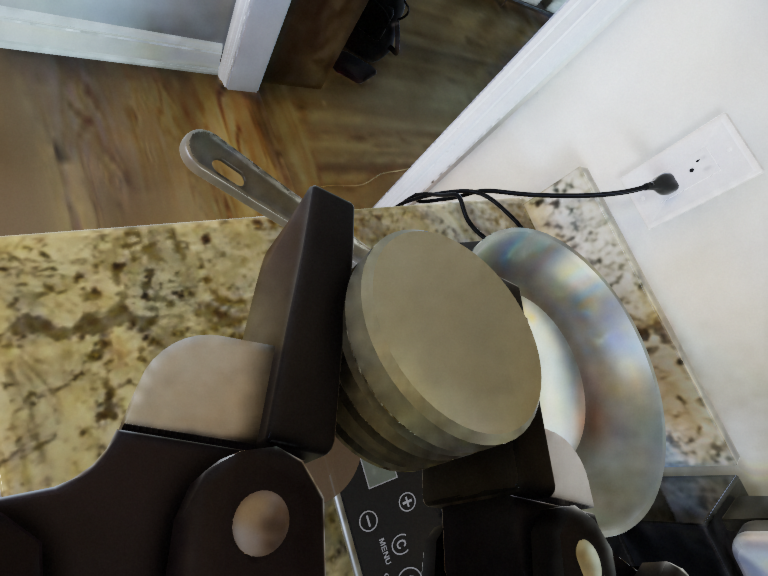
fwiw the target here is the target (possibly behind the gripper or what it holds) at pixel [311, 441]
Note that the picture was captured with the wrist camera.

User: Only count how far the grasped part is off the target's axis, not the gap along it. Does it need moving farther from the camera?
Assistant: No.
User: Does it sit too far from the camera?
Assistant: Yes.
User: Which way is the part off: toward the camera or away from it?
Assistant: Away from the camera, 2.2 mm.
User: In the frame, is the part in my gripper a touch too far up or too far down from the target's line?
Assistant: up
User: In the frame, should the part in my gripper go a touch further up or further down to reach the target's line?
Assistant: down
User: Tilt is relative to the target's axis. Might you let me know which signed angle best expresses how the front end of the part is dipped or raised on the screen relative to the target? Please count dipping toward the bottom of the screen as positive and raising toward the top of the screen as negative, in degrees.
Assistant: +7°
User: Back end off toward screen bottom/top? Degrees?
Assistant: Toward screen top, 7°
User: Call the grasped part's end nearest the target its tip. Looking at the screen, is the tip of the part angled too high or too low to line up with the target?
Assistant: Too low
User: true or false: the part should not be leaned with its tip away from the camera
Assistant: false
